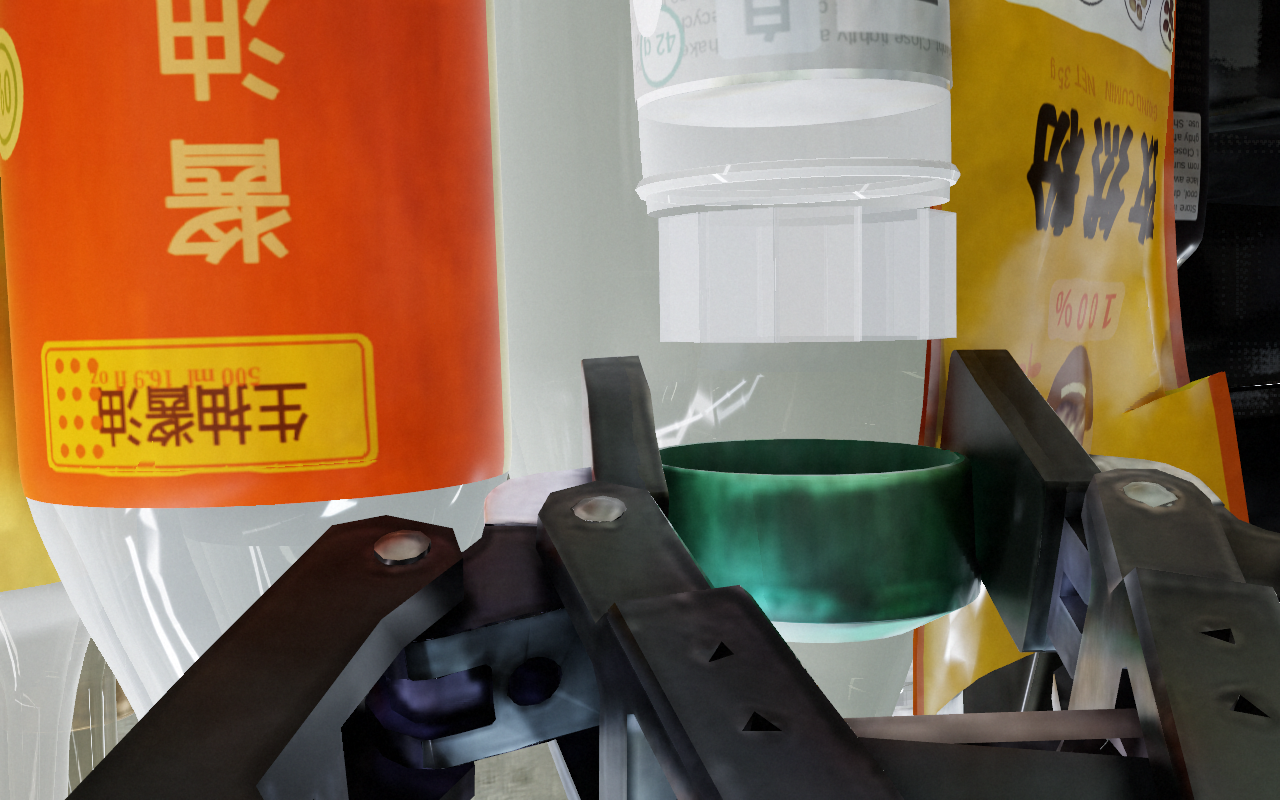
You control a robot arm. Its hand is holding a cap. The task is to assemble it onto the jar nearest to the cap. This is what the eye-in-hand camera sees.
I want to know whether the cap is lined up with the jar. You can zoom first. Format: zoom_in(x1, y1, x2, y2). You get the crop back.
zoom_in(460, 170, 1070, 780)
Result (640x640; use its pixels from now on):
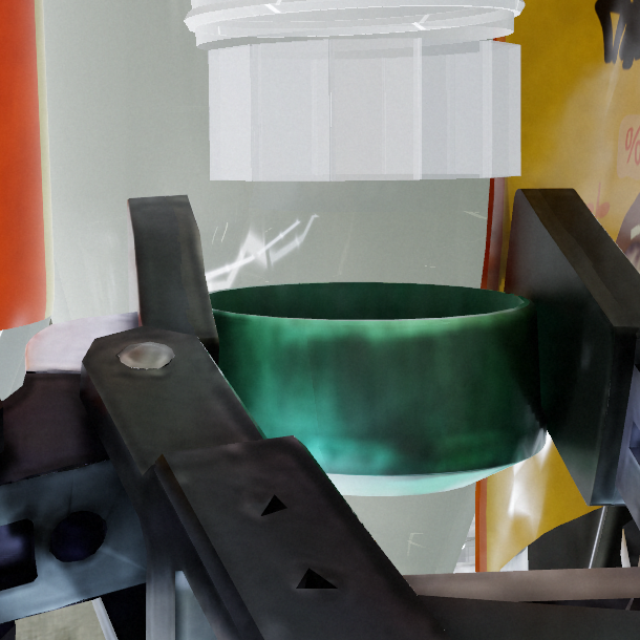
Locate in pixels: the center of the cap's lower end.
(358, 298)
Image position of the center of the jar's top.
(360, 178)
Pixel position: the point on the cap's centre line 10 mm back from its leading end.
(358, 384)
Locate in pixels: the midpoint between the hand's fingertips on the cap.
(345, 257)
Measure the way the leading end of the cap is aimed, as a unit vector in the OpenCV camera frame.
[-0.01, -1.00, -0.07]
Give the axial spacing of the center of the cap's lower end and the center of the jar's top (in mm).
13.9
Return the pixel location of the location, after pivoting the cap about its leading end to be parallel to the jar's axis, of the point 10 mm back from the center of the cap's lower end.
(359, 384)
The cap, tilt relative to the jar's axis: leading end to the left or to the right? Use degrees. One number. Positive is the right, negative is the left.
1
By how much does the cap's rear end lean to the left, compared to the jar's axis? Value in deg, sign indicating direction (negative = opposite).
1
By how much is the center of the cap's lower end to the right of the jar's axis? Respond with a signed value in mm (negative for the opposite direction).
-0.5
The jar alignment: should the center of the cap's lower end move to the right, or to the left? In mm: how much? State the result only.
0.5 mm right
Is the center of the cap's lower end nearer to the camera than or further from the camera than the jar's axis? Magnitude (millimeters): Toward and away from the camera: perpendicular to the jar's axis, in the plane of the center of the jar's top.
Unclear from this view: probably between 8.0 mm nearer and 14.0 mm further. I'd look again from closer, or from another side.
